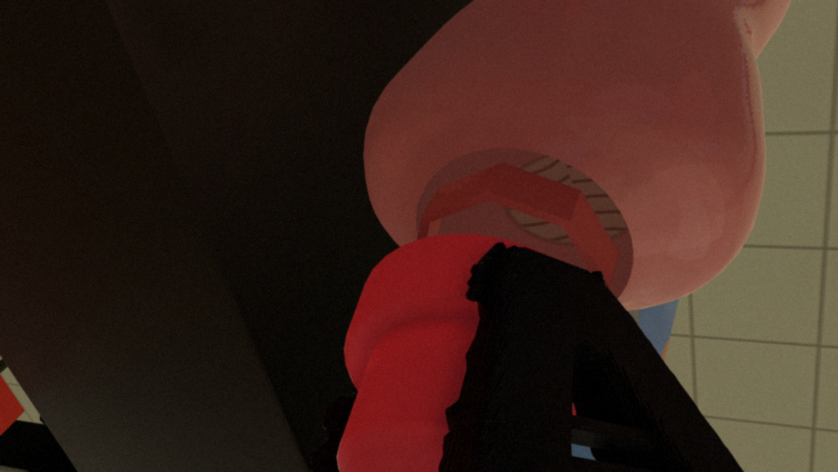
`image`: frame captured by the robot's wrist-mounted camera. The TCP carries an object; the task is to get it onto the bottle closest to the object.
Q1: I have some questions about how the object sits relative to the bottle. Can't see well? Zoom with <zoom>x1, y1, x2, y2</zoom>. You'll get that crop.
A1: <zoom>360, 102, 730, 472</zoom>
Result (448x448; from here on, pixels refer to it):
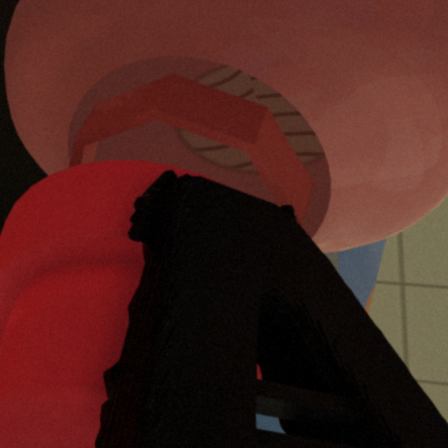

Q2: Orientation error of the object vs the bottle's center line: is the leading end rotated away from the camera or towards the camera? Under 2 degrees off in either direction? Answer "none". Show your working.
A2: If it were straight, the object would be seen about 46° from end-on
It's seen about 49° from end-on
Its rear end leans 49 - 46 = 3° away from the camera, so its leading end points towards the camera
Final answer: Towards

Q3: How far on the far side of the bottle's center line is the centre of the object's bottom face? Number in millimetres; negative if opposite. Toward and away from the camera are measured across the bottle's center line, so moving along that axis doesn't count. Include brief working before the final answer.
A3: Leading end at (147, 273), bottle at (173, 214)
Gap along the axis ≈ 6.4 mm
Pushed straight on, it lands at (162, 239)
Its miss has a component of 26.8 px away from the camera
Scale that way ≈ 5.89 px/mm
Offset = 26.8 / 5.89 = 4.6 mm
Final answer: 4.6

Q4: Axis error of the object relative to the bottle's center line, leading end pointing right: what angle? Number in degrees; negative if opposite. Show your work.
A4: Leading end at (147, 273)
10 mm back along its center line: (132, 339)
If it were straight, that would be at (121, 332)
The difference has a component of 12.5 px right
At about 8.93 px/mm, that's 12.5 / 8.93 = 1.4 mm
Its rear end leans asin(1.4 / 10) = 8° that way, so its leading end points left
Final answer: -8

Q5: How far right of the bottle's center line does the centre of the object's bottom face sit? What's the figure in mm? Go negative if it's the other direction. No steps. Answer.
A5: 0.0
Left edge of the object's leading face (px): (4, 225)
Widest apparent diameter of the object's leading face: 305 px
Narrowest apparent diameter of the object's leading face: 198 px
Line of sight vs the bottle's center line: 43 degrees
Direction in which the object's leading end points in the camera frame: [0.23, -0.66, 0.71]
